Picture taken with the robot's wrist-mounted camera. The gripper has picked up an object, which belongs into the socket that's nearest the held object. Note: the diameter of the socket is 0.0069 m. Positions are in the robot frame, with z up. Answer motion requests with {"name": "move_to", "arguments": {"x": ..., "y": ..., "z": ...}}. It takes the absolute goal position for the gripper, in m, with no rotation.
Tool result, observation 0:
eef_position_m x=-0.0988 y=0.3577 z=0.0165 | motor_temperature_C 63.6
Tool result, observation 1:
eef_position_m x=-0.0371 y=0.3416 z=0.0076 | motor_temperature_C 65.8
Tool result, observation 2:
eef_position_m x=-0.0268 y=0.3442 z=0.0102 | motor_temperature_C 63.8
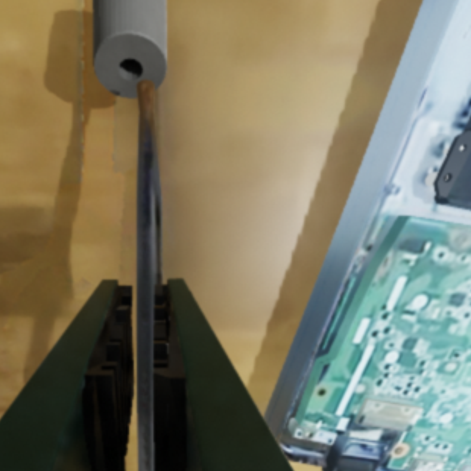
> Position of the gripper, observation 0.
x=-0.0988 y=0.3577 z=0.0165
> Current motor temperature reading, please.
63.8 C
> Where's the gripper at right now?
x=-0.0268 y=0.3442 z=0.0102
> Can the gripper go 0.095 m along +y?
{"name": "move_to", "arguments": {"x": -0.0268, "y": 0.4392, "z": 0.0102}}
